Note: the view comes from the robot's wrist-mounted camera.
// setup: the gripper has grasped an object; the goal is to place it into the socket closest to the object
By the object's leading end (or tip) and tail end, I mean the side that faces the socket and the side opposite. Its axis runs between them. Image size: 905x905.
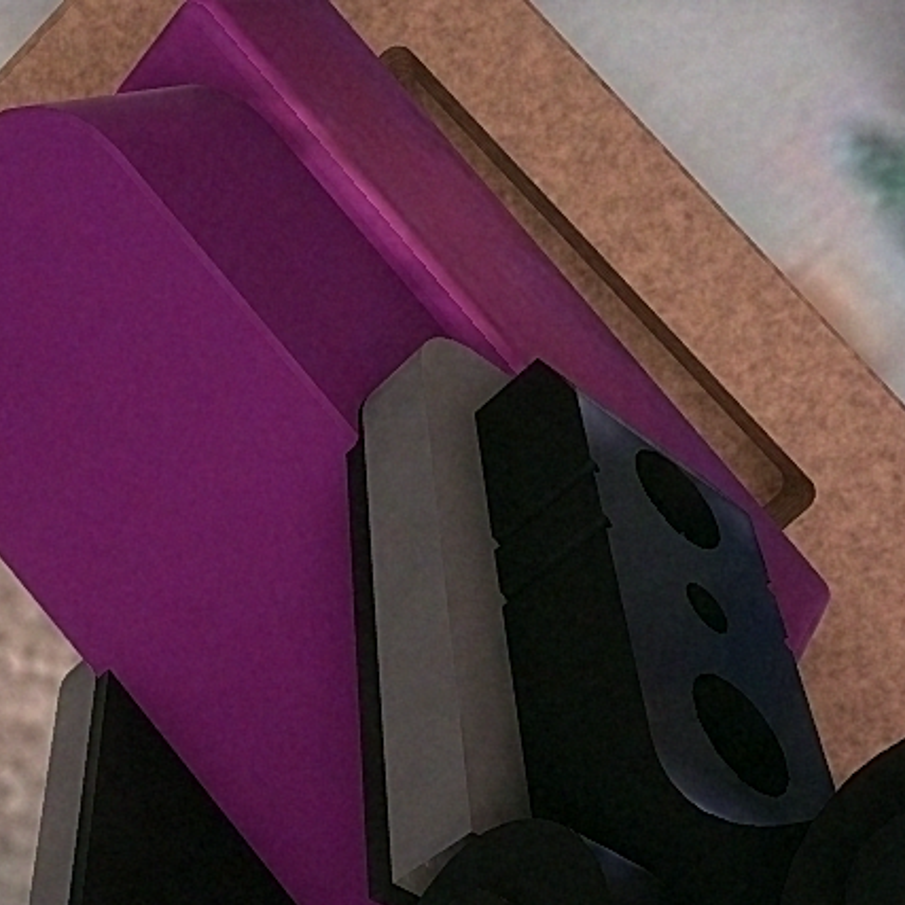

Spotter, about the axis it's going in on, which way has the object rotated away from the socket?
Clockwise
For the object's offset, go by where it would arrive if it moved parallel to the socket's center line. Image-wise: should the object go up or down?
Up
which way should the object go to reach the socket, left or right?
right
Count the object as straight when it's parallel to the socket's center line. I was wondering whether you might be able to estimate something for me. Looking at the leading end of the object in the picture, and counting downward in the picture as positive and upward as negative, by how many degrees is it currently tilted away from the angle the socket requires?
-12°
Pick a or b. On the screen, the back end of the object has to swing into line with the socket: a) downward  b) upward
b
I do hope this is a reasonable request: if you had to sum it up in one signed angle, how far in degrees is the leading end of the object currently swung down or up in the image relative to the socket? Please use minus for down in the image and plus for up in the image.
+12°
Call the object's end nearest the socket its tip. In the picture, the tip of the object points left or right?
right
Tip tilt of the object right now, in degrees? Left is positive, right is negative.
-20°
